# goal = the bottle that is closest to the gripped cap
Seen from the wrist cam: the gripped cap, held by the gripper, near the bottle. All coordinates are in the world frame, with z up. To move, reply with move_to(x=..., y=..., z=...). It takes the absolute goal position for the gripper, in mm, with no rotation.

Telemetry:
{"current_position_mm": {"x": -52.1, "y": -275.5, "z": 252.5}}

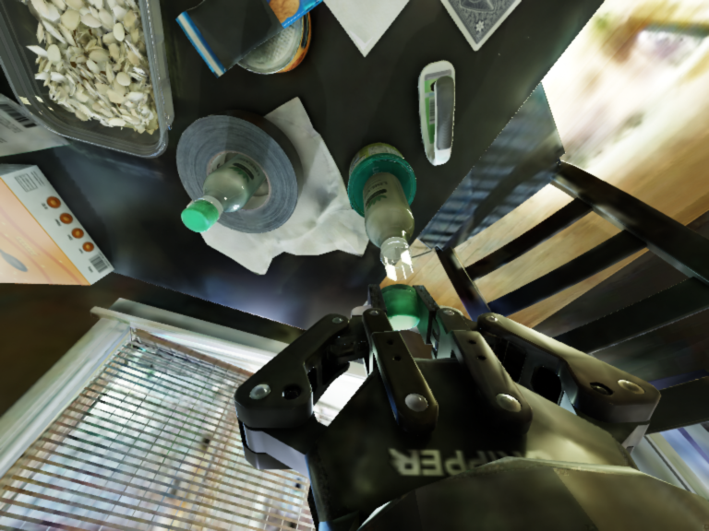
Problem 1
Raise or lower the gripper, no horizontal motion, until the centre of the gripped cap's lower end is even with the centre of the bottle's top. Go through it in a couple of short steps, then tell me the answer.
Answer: Now at {"x": -52.1, "y": -275.5, "z": 252.5}
Move by {"x": 0.0, "y": 0.0, "z": -25.2}
x: -52.1 + 0.0 = -52.1
y: -275.5 + 0.0 = -275.5
z: 252.5 - 25.2 = 227.3
Answer: move_to(x=-52.1, y=-275.5, z=227.3)

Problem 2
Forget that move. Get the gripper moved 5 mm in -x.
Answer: move_to(x=-57.1, y=-275.5, z=252.5)
